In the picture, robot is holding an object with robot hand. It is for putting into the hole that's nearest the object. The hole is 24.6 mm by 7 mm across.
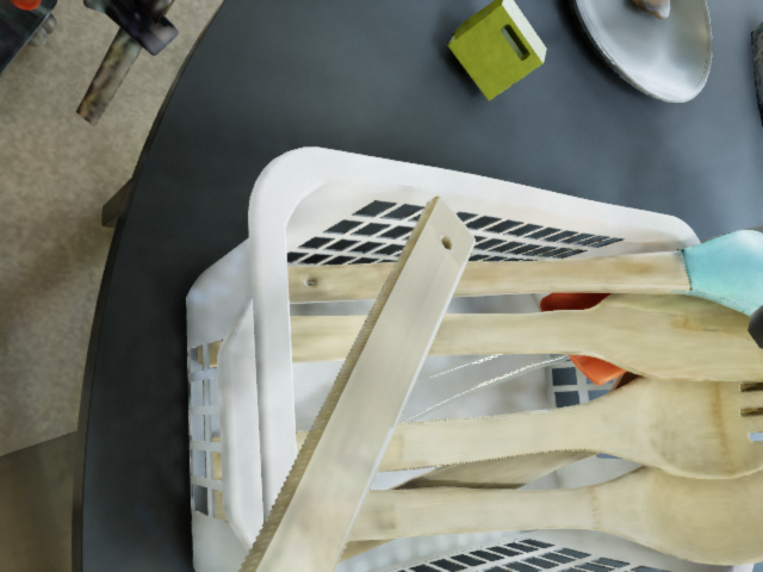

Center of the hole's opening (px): (515, 42)
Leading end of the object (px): (453, 219)
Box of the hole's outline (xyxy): [499, 22, 531, 61]
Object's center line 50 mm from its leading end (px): (414, 294)
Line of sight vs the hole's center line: 16°
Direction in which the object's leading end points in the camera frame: [0.33, -0.55, 0.77]
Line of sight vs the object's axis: 32°
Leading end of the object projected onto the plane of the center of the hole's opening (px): (512, 46)
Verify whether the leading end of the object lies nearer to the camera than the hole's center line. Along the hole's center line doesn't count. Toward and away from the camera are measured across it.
No
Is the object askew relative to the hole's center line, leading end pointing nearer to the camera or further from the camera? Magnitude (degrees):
Nearer, 1°
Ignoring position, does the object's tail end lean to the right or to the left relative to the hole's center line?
Left
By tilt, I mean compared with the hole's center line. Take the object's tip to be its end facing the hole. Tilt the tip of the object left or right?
Left
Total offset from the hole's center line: 3 mm
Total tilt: 5°
